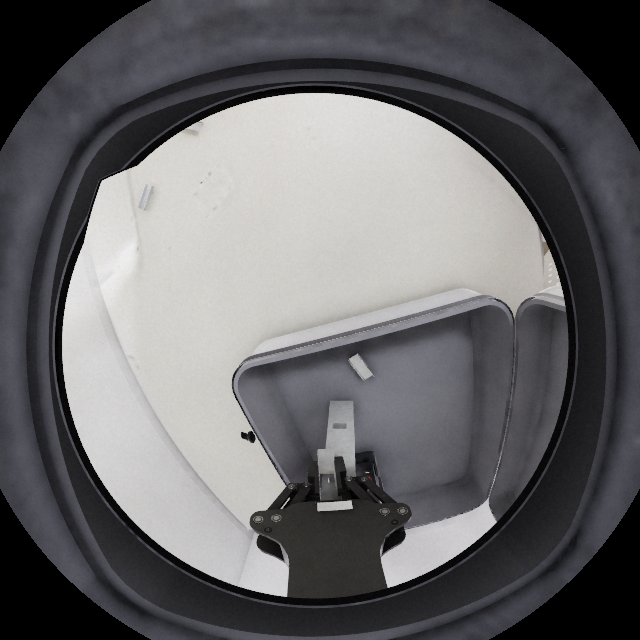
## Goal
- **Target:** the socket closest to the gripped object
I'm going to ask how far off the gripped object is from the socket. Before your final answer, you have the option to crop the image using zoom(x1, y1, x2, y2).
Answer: zoom(290, 420, 390, 520)
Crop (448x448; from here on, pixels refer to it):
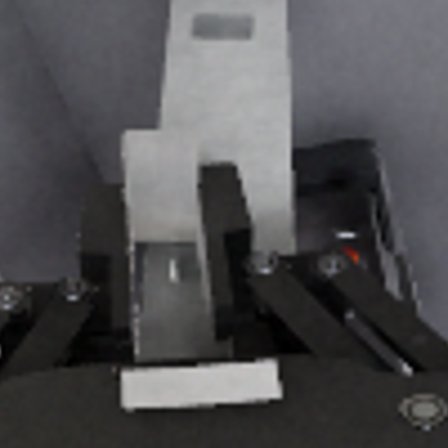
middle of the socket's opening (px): (212, 263)
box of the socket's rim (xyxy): [171, 245, 251, 281]

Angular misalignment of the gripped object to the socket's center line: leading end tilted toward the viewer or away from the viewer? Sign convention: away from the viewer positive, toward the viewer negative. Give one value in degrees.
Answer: 0

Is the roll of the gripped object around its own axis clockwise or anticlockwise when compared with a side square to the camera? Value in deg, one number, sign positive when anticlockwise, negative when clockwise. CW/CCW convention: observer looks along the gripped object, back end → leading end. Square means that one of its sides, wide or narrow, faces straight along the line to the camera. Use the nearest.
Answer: -4
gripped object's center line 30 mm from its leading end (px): (160, 149)
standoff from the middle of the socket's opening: 2 mm
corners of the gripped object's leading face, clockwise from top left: (132, 239), (199, 239), (198, 266), (129, 265)
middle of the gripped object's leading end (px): (164, 252)

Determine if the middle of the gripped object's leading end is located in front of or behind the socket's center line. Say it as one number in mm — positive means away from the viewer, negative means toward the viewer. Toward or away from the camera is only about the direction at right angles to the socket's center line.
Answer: 2

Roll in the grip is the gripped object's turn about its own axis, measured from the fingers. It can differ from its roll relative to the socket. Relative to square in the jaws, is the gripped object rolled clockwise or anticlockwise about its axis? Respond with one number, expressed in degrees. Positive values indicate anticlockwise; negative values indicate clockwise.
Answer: -5
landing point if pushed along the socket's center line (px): (165, 257)
